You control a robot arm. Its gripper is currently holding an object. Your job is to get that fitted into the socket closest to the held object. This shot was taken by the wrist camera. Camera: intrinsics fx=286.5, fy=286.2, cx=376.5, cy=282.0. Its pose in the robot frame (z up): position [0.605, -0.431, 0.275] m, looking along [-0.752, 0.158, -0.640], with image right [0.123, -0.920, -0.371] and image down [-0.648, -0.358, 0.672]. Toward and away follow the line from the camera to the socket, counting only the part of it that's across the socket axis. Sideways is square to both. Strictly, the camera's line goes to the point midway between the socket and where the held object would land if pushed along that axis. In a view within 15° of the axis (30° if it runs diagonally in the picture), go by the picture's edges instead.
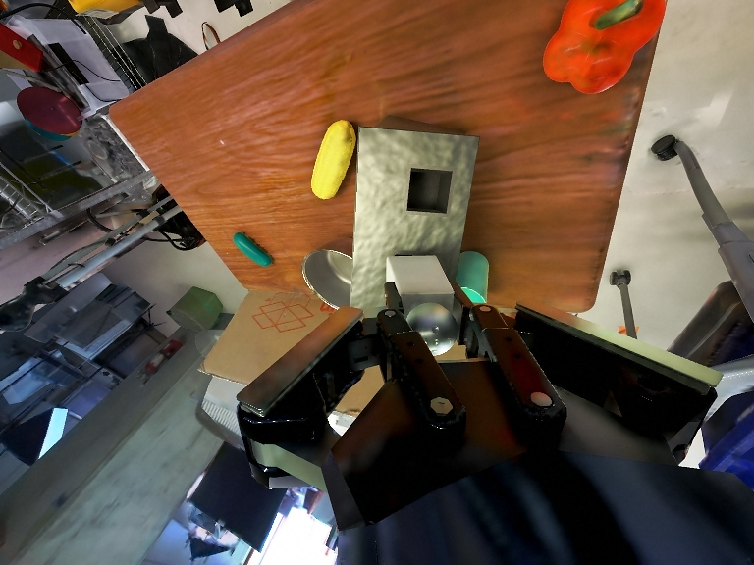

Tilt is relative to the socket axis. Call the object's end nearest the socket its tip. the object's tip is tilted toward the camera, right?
yes
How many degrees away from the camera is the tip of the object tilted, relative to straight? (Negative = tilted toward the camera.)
-4°
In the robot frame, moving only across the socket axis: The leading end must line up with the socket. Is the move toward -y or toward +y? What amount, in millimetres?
-y, 6.9 mm
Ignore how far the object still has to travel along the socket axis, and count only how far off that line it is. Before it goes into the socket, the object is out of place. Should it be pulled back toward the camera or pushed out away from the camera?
Pushed out
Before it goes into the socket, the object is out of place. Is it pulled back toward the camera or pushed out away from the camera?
Pulled back
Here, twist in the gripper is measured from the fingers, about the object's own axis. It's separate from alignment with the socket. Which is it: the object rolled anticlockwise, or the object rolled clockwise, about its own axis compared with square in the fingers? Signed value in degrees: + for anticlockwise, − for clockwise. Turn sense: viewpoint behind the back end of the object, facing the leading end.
-1
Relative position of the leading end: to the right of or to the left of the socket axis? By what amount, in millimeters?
left, 4.1 mm
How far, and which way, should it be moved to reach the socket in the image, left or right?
4.1 mm right
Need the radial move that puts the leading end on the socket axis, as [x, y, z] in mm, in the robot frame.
[-2.5, -6.9, -0.7]
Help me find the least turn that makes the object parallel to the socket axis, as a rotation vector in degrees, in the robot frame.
[-2, 3, 2]
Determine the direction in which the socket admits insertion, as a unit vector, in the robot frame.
[-0.51, 0.28, -0.81]
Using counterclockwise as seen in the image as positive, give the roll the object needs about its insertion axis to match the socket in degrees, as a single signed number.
-5
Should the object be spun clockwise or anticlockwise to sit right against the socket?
clockwise
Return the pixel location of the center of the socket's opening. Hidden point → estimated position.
(417, 281)
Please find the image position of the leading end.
(410, 278)
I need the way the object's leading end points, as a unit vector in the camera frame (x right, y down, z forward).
[-0.04, -0.38, 0.92]
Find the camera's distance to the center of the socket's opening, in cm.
21.3 cm
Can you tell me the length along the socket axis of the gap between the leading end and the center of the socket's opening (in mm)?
5.7 mm
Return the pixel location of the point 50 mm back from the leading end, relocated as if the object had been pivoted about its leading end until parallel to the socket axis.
(422, 306)
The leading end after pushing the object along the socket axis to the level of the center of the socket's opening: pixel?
(409, 276)
